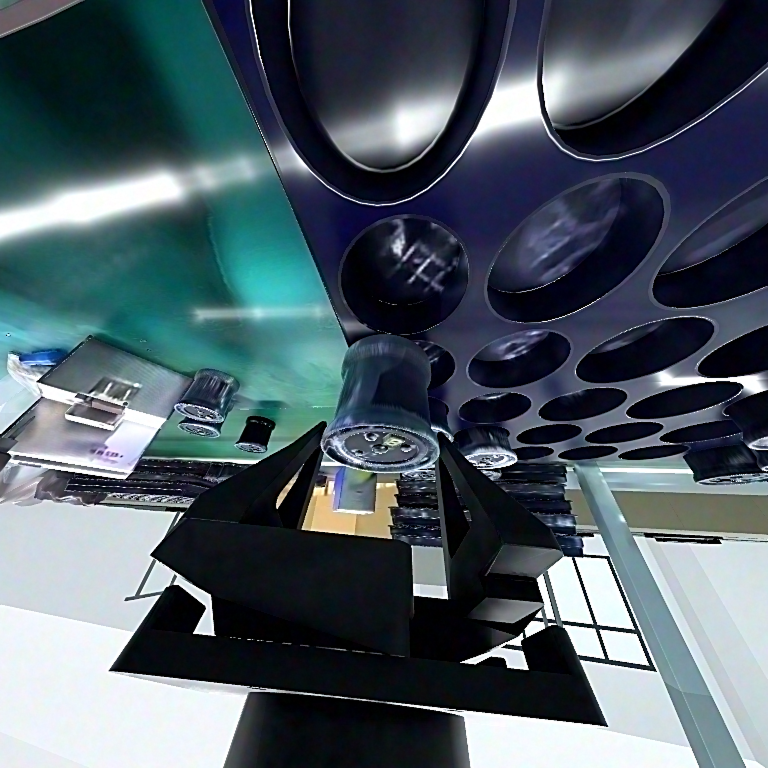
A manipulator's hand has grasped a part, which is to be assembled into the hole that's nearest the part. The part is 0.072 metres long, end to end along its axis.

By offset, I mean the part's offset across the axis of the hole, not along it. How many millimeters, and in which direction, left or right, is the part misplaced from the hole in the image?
21.5 mm, left

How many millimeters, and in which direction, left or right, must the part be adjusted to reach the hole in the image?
21.5 mm, right

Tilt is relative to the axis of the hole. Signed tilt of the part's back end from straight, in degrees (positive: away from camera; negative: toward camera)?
-5°

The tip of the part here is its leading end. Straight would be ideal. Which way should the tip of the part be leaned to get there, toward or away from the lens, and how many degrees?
Toward the lens, 5°

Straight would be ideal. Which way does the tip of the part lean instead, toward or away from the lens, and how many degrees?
Away from the lens, 5°

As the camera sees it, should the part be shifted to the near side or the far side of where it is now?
the far side
